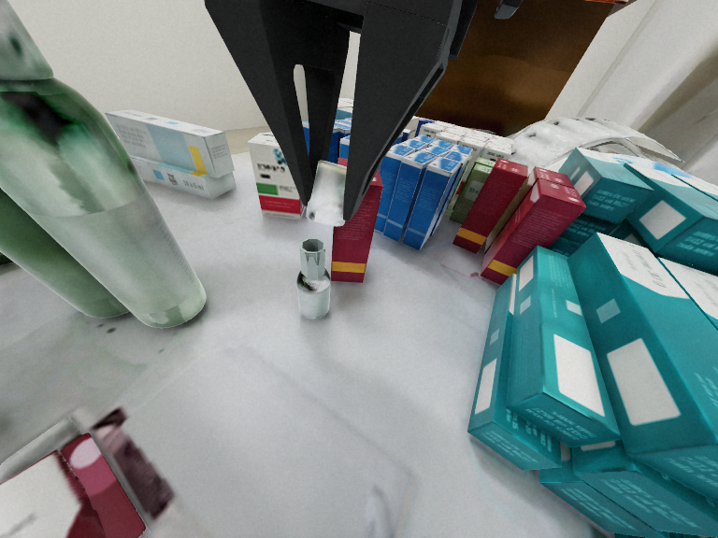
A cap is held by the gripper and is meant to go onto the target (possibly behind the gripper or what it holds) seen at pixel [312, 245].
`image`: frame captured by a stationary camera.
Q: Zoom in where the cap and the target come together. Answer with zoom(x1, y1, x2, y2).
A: zoom(260, 110, 420, 270)
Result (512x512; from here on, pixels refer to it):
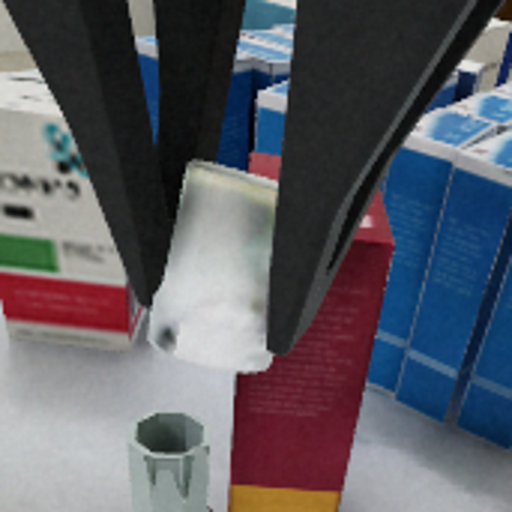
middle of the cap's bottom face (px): [210, 351]
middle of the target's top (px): [169, 432]
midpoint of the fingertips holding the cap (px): [224, 319]
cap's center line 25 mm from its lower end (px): [240, 206]
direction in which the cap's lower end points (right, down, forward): [-0.27, 0.85, 0.46]
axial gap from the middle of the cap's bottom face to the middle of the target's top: 22 mm
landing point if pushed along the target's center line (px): [207, 447]
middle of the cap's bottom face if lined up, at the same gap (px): [167, 336]

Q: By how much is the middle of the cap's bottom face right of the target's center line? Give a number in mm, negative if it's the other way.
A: 8

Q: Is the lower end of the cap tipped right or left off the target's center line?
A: left

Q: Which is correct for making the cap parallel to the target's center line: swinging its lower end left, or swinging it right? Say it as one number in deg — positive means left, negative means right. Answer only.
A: -10

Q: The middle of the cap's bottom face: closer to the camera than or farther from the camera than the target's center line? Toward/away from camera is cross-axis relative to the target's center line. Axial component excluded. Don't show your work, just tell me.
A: closer

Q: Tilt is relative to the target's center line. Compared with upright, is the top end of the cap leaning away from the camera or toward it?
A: away
